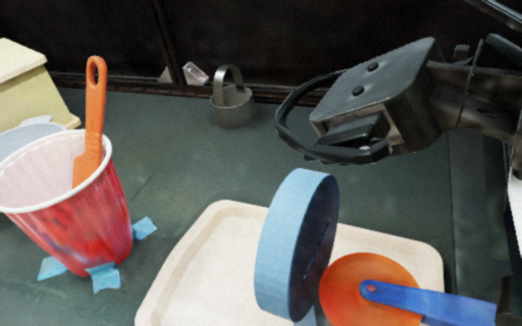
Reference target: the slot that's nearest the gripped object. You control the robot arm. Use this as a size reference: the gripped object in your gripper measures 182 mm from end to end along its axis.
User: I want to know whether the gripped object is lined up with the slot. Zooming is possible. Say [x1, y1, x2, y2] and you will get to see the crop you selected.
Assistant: [210, 86, 450, 326]
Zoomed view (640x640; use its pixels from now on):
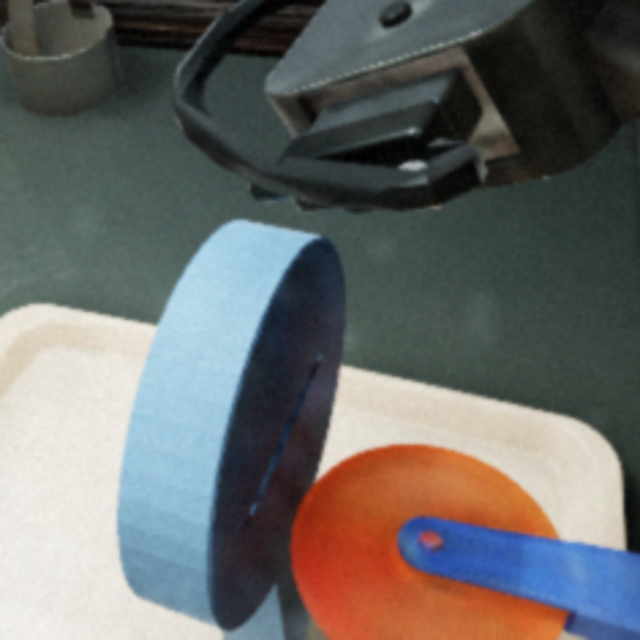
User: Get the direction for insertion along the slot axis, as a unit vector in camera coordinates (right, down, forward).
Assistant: [-0.89, -0.18, 0.41]
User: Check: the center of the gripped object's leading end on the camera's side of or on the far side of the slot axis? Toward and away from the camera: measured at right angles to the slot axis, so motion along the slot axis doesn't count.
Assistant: far side
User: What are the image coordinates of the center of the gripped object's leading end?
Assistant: x=298, y=509
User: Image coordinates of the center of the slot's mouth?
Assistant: x=287, y=430
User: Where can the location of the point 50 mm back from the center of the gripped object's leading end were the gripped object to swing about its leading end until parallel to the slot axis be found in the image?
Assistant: x=523, y=580
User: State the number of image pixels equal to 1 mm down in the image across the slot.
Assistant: 4.6
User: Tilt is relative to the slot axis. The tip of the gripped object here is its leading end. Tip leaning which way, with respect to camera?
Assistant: Toward the camera.
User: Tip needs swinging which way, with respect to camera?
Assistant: Away from the camera.
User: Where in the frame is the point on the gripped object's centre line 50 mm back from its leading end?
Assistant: x=520, y=592
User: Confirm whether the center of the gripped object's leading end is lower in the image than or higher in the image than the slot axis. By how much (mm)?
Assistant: lower, 16.1 mm
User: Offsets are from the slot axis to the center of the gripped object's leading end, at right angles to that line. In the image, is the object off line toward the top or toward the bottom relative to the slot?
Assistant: Toward the bottom
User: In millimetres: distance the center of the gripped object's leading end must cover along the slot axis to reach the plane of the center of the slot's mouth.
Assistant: 2.1 mm
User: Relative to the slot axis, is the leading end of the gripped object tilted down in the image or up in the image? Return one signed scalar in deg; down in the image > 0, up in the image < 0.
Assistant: -3
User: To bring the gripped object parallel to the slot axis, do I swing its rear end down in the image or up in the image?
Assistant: up
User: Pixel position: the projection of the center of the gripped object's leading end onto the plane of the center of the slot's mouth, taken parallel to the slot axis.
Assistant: x=290, y=506
